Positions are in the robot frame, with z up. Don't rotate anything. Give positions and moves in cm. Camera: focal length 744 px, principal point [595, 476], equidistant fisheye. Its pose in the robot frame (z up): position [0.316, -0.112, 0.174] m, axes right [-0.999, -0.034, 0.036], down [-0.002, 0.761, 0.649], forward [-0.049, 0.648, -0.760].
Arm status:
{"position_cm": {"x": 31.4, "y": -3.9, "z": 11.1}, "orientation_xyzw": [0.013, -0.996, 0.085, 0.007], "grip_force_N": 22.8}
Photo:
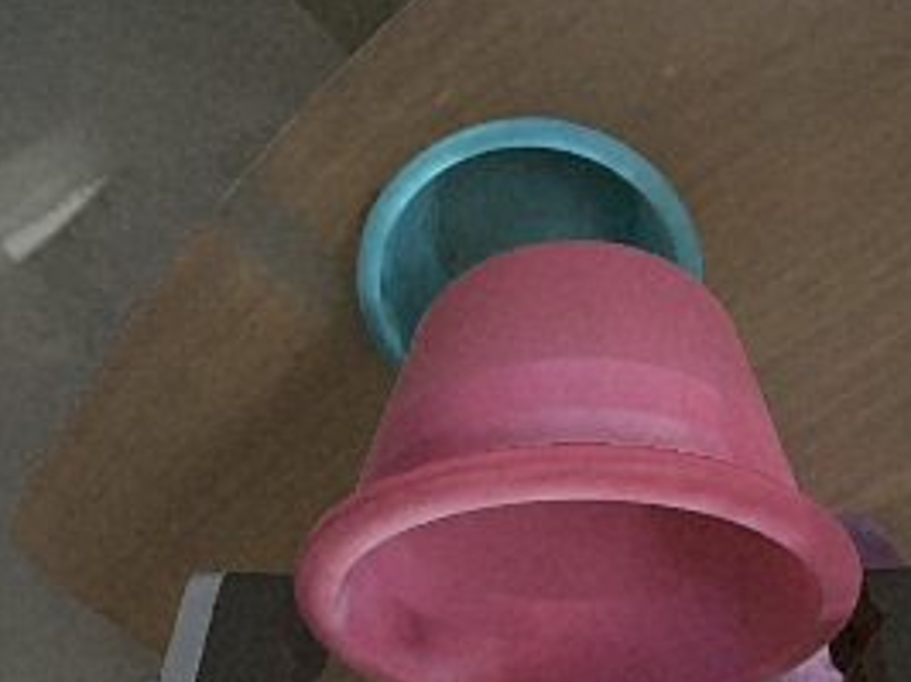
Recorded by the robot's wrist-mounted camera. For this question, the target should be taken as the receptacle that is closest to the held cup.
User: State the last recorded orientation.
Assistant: [0.013, -0.996, 0.085, 0.007]
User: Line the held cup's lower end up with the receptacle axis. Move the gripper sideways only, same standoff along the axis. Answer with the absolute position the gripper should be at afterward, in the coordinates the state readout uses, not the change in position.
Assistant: {"x": 32.3, "y": -3.2, "z": 11.1}
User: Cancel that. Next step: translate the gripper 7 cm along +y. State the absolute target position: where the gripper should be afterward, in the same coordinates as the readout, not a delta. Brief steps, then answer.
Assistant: Now at {"x": 31.4, "y": -3.9, "z": 11.1}
Move by {"x": 0.0, "y": 7.0, "z": 0.0}
x: 31.4 + 0.0 = 31.4
y: -3.9 + 7.0 = 3.1
z: 11.1 + 0.0 = 11.1
So: {"x": 31.4, "y": 3.1, "z": 11.1}
